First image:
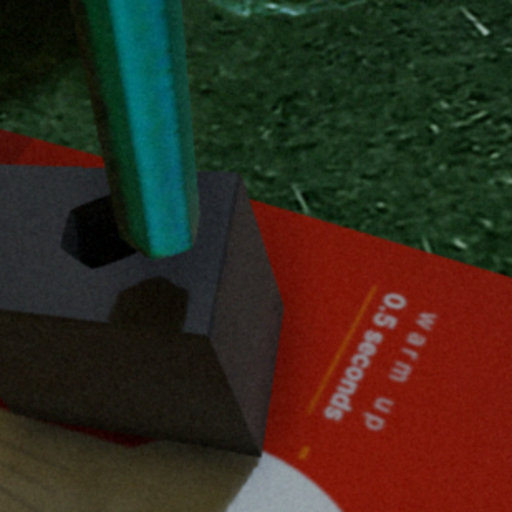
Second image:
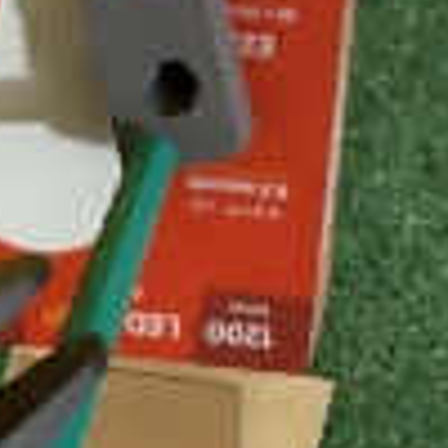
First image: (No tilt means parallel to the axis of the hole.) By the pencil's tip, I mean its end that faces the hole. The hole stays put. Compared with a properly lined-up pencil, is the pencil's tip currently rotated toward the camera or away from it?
The tip is rotated 7° away from the camera.
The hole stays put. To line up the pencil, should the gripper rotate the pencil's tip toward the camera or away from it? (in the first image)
Rotate the tip 7° toward the camera.
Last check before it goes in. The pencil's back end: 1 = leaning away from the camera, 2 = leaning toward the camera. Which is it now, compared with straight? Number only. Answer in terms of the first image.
2
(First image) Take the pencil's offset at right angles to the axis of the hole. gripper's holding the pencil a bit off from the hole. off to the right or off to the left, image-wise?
to the right
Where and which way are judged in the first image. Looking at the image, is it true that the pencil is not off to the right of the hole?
No
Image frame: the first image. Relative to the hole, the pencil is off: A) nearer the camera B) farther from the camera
A
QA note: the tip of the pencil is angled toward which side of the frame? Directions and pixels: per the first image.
Left
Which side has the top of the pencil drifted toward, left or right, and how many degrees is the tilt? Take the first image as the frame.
Right, 7°
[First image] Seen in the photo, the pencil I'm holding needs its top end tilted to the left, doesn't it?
Yes
